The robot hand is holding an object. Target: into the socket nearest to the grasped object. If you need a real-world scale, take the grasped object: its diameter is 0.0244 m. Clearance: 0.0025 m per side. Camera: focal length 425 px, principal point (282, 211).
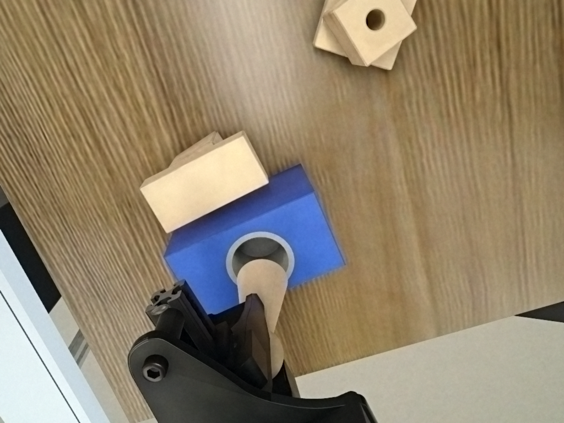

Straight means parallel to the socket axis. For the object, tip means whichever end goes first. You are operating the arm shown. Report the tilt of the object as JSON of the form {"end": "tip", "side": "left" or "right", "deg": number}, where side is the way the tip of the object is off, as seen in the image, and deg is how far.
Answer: {"end": "tip", "side": "right", "deg": 5}
